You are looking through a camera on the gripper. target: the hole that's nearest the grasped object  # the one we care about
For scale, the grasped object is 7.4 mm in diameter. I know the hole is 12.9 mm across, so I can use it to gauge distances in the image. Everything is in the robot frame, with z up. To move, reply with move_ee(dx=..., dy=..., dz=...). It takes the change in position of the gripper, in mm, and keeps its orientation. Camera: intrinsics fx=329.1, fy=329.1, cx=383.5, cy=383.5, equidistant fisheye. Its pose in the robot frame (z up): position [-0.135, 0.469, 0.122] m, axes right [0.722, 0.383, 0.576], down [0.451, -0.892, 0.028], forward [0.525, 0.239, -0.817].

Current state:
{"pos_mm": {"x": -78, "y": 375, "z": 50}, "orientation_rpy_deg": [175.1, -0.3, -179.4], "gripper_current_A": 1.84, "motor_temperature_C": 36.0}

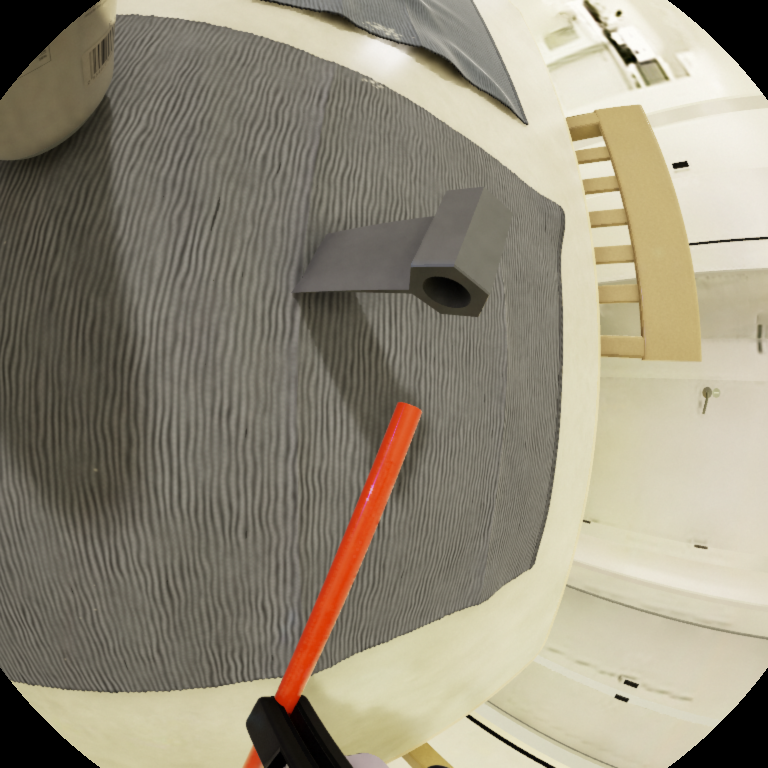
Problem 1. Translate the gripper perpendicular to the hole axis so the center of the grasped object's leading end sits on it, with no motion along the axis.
move_ee(dx=-13, dy=0, dz=13)

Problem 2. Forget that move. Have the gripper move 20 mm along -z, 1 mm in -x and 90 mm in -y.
move_ee(dx=-1, dy=-90, dz=-20)
